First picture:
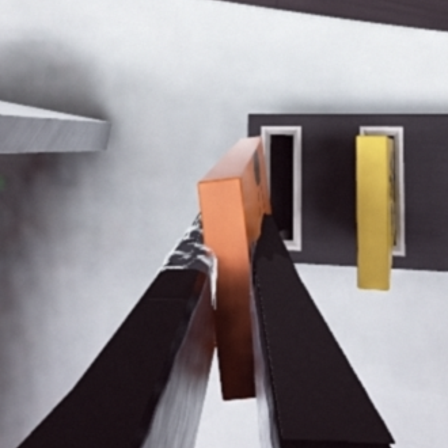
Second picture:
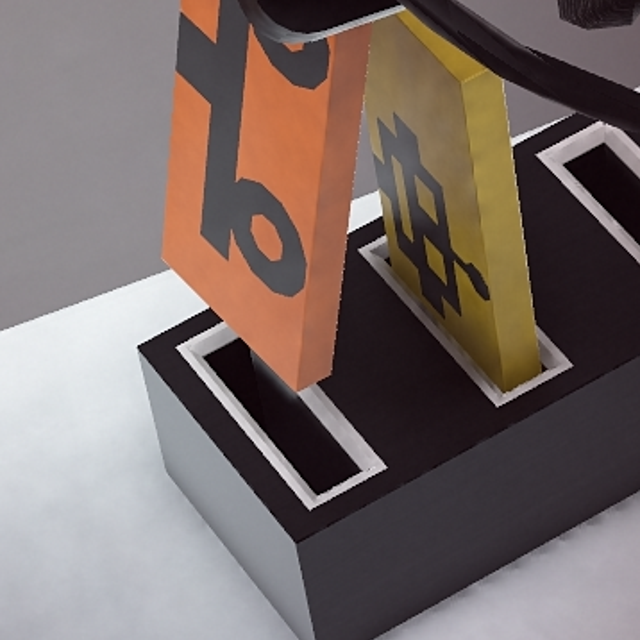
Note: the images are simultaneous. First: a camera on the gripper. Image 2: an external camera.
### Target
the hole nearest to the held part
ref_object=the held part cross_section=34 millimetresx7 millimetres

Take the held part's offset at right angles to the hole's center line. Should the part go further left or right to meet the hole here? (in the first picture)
right
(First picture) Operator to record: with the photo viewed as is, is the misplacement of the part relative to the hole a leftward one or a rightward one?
Leftward
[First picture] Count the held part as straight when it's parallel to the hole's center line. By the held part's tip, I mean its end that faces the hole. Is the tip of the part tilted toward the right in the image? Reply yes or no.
no
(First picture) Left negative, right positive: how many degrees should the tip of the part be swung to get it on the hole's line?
11°
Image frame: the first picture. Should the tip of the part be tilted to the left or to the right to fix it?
The tip should be tilted to the right.
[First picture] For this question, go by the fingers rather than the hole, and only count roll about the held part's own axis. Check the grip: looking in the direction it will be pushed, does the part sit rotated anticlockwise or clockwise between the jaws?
It sits rotated anticlockwise between the jaws.
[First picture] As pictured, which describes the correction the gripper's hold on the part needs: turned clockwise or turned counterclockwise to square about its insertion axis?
It needs to be turned clockwise.
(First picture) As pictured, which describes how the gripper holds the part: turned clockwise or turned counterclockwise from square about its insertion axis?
It's held turned counterclockwise from square.
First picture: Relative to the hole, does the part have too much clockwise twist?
No.
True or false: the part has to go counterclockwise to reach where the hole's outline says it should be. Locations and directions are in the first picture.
False.
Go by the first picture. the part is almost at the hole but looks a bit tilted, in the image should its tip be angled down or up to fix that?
its tip should be angled down.
